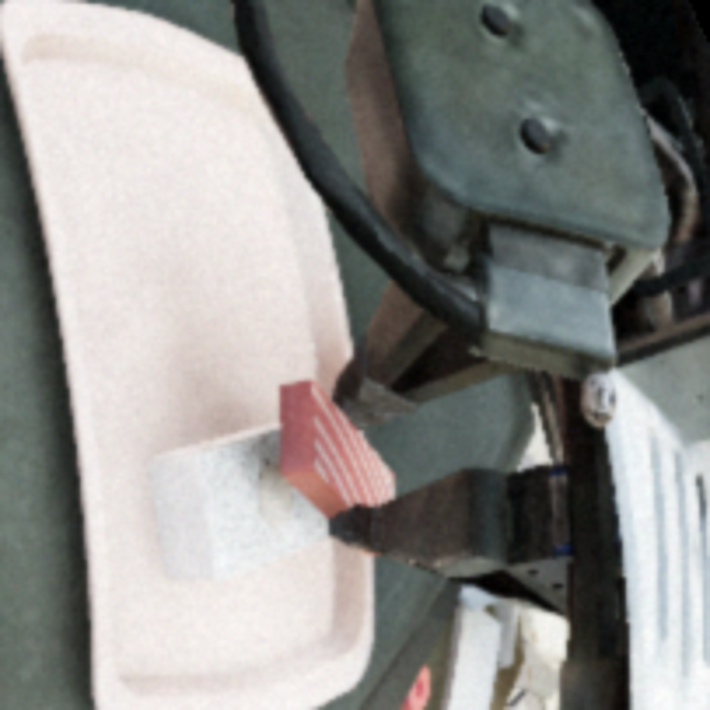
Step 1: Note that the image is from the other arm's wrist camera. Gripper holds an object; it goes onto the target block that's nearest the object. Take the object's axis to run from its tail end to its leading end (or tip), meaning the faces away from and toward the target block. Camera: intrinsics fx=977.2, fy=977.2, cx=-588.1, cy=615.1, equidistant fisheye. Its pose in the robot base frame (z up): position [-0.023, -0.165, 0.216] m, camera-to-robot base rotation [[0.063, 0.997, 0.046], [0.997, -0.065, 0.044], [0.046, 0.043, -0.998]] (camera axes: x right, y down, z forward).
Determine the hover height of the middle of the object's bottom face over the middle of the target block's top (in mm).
15.1 mm

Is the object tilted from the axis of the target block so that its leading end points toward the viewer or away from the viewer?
toward

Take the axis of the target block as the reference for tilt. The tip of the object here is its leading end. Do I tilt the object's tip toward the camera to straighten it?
No.

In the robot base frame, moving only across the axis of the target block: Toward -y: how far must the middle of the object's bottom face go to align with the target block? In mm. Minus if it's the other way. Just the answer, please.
+6.0

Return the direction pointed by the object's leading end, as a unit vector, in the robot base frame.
[0.03, -0.23, -0.97]

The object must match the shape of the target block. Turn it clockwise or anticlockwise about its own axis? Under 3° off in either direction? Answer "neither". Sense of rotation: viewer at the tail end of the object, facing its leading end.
anticlockwise

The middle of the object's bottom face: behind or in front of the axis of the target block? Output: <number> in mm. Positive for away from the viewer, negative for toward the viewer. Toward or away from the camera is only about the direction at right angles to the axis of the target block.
+6.2

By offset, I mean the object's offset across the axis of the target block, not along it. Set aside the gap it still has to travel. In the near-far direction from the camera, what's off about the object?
It's too far from the camera.

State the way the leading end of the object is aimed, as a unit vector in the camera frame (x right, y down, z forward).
[-0.28, 0.00, 0.96]

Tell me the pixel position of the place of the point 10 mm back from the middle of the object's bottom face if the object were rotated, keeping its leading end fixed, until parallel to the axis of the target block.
[351, 475]

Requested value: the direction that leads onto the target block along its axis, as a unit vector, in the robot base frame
[0.00, 0.00, -1.00]

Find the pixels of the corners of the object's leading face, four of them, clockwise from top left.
[275, 385], [363, 479], [362, 556], [277, 475]

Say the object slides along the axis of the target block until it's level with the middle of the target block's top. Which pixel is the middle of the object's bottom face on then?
[288, 481]

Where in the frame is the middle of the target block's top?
[278, 495]

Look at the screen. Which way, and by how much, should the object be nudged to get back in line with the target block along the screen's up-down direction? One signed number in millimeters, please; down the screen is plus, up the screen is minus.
+4.0 mm

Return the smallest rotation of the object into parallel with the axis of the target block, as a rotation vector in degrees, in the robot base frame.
[14, 1, 0]

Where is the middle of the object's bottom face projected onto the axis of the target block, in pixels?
[316, 493]

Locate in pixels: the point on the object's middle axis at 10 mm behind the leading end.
[355, 475]

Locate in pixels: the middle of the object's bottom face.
[325, 478]

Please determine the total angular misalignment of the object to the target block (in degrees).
13.7°
